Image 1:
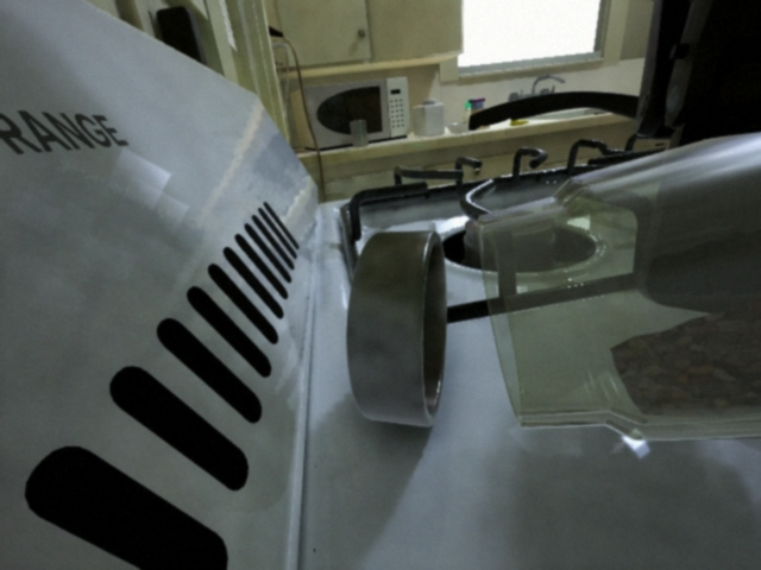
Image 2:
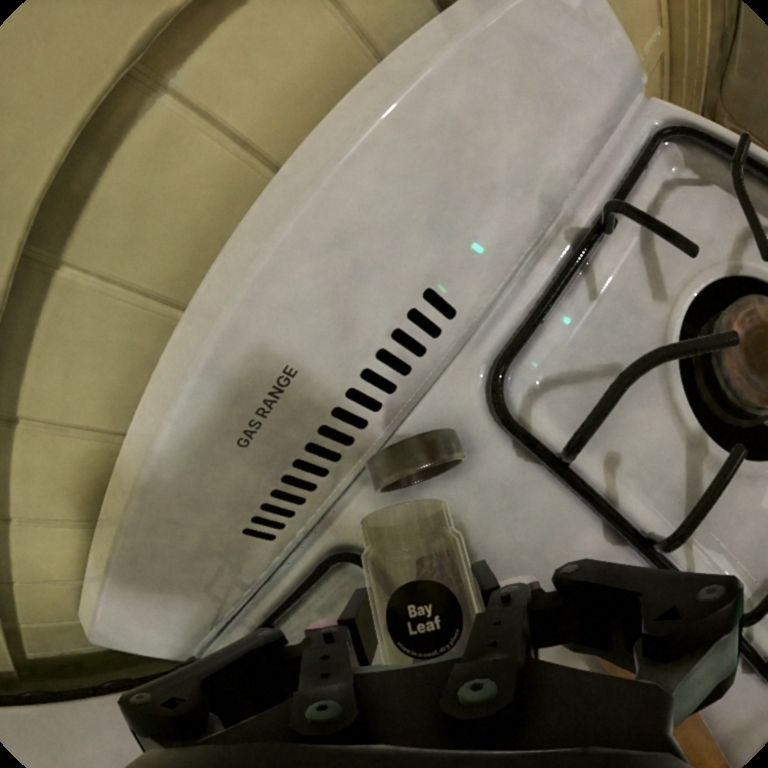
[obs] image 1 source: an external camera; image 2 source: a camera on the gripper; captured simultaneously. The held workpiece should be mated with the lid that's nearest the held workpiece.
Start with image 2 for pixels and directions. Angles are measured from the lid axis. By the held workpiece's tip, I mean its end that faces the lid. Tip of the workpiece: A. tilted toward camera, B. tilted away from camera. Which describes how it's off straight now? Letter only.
B
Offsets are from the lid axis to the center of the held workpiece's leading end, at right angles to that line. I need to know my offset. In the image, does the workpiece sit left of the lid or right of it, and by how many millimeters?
Left of it, 12.8 mm
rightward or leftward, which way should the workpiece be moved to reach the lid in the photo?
rightward
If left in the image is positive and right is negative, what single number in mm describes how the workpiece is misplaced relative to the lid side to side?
+12.8 mm
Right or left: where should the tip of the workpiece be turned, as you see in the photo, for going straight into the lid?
left
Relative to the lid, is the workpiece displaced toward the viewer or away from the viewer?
Toward the viewer
